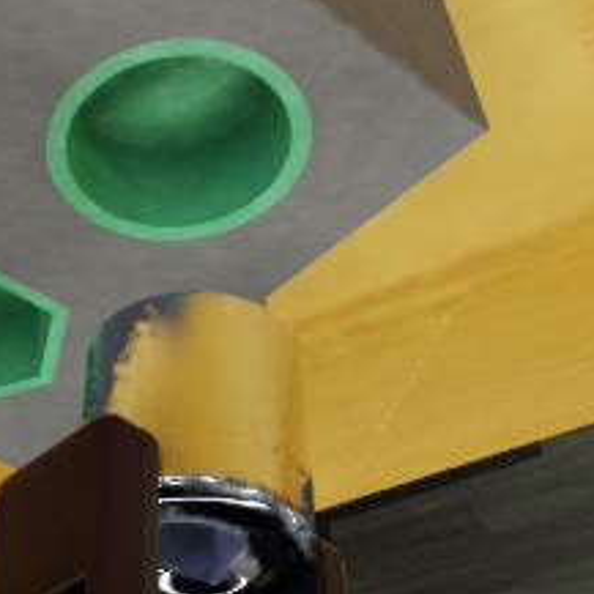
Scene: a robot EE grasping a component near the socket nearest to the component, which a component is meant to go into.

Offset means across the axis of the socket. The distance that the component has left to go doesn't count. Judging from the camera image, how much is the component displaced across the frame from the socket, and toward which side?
1.0 mm toward the left

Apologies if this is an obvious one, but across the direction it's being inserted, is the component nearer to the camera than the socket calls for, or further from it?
further

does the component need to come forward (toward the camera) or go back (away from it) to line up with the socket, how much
forward, 7.2 mm

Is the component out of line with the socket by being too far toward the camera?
No

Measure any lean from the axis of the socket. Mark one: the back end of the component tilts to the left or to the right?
left

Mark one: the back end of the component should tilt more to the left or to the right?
right
